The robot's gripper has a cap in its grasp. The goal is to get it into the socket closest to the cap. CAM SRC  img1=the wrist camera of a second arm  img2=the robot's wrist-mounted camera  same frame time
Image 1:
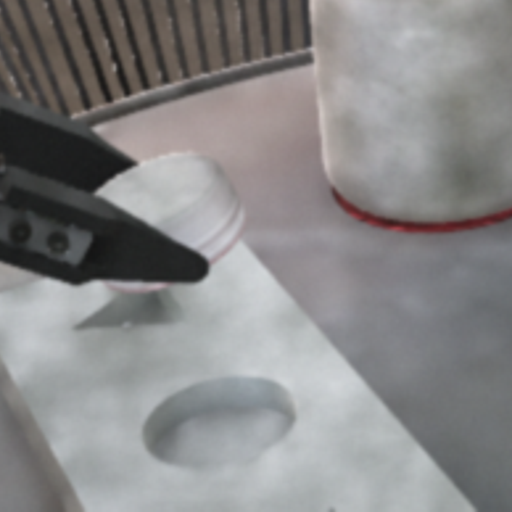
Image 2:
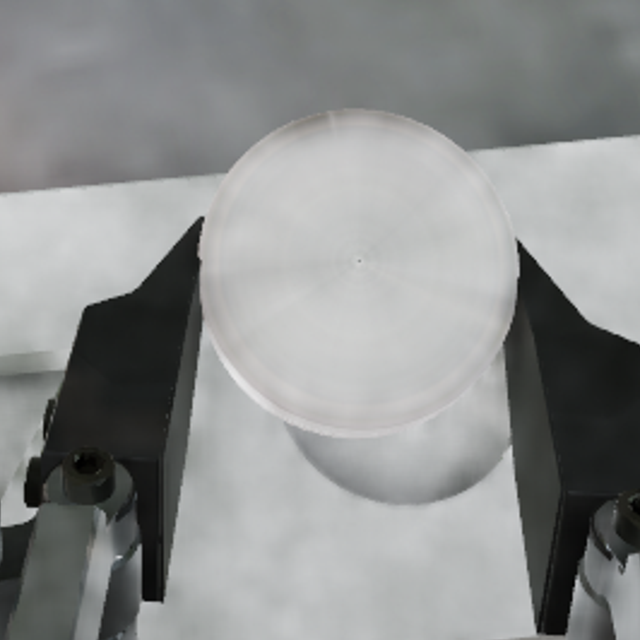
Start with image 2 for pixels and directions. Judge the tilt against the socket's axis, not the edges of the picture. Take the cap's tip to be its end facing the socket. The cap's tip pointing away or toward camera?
away
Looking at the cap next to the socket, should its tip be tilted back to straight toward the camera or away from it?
Its tip should be tilted back toward the camera.
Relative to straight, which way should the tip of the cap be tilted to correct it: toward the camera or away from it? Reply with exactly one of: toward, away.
toward
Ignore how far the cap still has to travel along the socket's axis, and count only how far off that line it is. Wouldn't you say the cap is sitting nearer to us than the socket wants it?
Yes
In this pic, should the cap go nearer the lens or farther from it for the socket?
Farther
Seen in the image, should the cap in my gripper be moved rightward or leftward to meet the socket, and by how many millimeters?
Rightward, 11.2 mm
